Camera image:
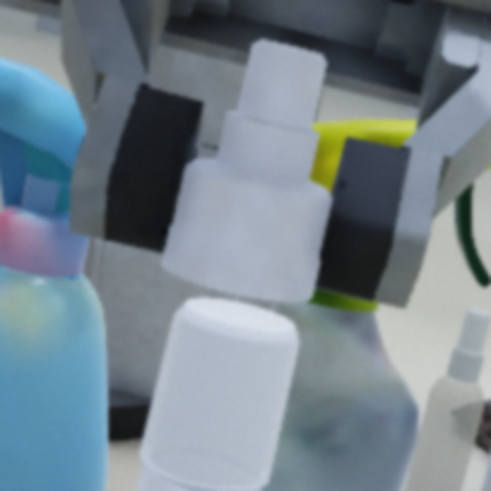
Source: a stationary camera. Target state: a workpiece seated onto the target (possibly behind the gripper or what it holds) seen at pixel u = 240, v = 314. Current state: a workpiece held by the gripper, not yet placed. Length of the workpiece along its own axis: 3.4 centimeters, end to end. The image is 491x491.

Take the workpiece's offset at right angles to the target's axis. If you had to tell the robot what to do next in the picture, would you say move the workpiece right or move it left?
I'd say move it right.

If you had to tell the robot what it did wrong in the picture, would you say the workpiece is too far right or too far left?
I'd say it's too far left.

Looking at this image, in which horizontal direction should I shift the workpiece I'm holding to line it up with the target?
To the right.

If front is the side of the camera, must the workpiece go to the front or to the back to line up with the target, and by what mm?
To the front, 9.6 mm.

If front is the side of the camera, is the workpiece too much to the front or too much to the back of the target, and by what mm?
Too much to the back, 9.6 mm.

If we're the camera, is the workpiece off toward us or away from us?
away from us
